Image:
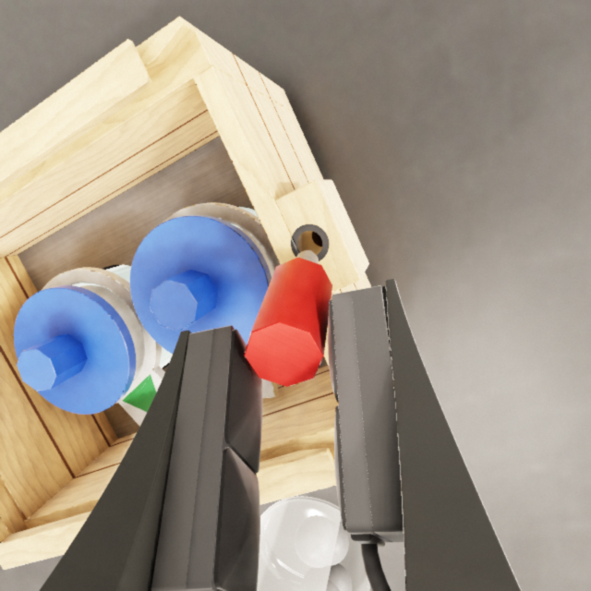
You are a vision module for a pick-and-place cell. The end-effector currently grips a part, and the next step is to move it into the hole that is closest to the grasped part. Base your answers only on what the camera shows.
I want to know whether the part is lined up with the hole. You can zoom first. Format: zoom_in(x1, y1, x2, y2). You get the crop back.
zoom_in(230, 210, 350, 330)
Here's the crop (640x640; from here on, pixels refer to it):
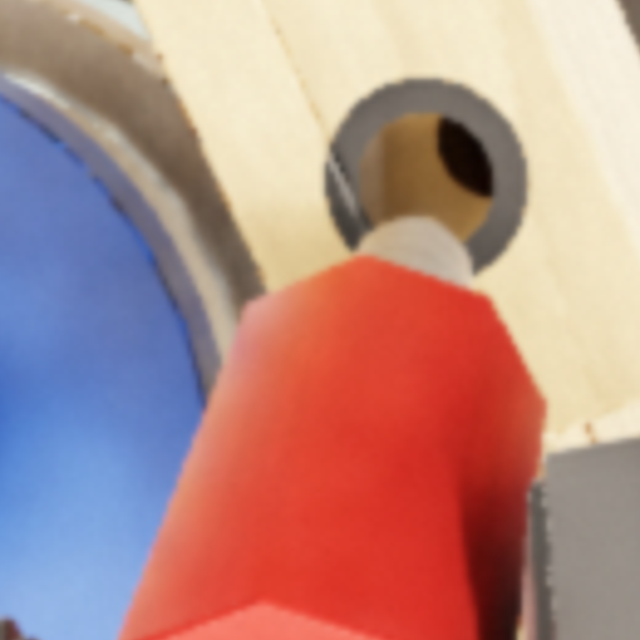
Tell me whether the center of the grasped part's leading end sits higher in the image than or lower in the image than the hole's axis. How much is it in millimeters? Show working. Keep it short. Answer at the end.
Leading end at (420, 240), hole at (425, 182)
Gap along the axis ≈ 2.7 mm
Pushed straight in, it lands at (431, 232)
Its miss has a component of 49.5 px down in the image
Scale that way ≈ 19.0 px/mm
Offset = 49.5 / 19.0 = 2.6 mm
=> 2.6 mm lower
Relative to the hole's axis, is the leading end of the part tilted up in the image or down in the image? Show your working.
Leading end at (420, 240)
30 mm back along its center line: (343, 543)
If it were straight, that would be at (256, 360)
The difference has a component of 185.2 px down in the image
At about 24.19 px/mm, that's 185.2 / 24.19 = 7.7 mm
Its tail end leans asin(7.7 / 30) = 15° that way, so its leading end points up in the image
=> Up
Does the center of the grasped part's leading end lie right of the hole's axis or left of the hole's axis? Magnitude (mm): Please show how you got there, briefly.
Leading end at (420, 240), hole at (425, 182)
Gap along the axis ≈ 2.7 mm
Pushed straight in, it lands at (431, 232)
Its miss has a component of 6.9 px right
Scale that way ≈ 18.69 px/mm
Offset = 6.9 / 18.69 = 0.4 mm
=> 0.4 mm right
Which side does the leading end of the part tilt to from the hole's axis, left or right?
Left
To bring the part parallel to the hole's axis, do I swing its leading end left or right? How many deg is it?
6° right
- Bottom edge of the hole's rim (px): (424, 252)
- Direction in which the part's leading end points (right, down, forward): [0.13, -0.49, 0.86]
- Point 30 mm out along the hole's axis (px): (265, 282)
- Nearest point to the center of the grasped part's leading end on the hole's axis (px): (413, 190)
